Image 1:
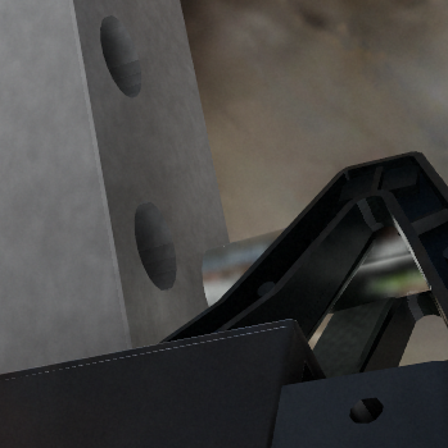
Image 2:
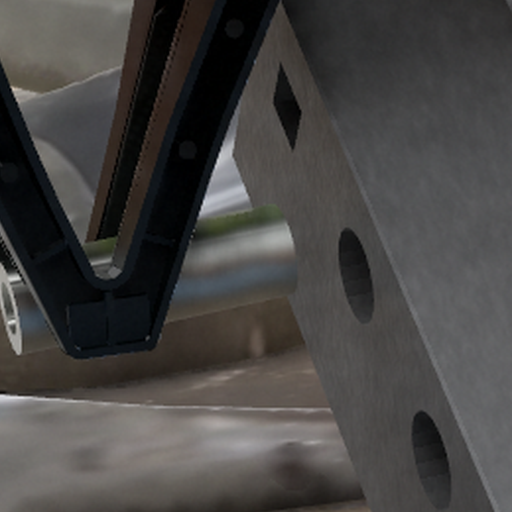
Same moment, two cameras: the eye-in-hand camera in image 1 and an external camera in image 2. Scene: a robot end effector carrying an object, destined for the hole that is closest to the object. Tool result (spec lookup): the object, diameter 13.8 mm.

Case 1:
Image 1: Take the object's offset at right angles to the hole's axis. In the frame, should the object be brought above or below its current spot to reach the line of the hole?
Above
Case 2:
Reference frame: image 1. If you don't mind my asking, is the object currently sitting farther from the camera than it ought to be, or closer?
farther
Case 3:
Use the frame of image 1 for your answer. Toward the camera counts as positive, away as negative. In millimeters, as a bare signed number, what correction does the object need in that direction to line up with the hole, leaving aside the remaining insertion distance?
1.5
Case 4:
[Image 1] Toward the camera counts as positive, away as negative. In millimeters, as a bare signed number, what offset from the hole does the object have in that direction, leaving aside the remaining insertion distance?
-1.5
